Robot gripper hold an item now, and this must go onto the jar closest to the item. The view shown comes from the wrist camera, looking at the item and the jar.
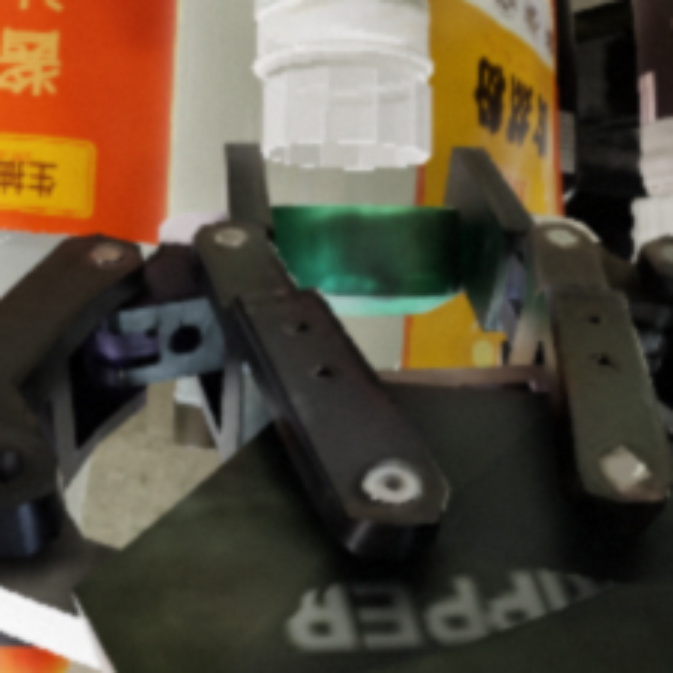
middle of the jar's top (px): (344,157)
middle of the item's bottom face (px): (357,208)
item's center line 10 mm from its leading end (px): (356,260)
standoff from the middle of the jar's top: 11.9 mm
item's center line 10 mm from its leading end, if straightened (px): (355,259)
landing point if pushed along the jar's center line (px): (358,149)

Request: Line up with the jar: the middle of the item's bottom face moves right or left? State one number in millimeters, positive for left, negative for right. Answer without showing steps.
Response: 2.8

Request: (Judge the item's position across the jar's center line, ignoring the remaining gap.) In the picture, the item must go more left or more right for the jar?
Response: More left

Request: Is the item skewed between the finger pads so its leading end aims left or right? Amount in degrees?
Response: 0.3 degrees right

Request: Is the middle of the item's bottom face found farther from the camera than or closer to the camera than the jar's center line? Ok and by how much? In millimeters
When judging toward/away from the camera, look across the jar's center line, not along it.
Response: Can't tell exactly from this view: probably between 14.0 mm closer and 3.0 mm farther. A closer look or another angle would help.

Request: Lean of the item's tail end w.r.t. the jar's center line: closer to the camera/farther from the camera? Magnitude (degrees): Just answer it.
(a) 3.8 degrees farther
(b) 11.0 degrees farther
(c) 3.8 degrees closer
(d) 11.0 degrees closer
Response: a
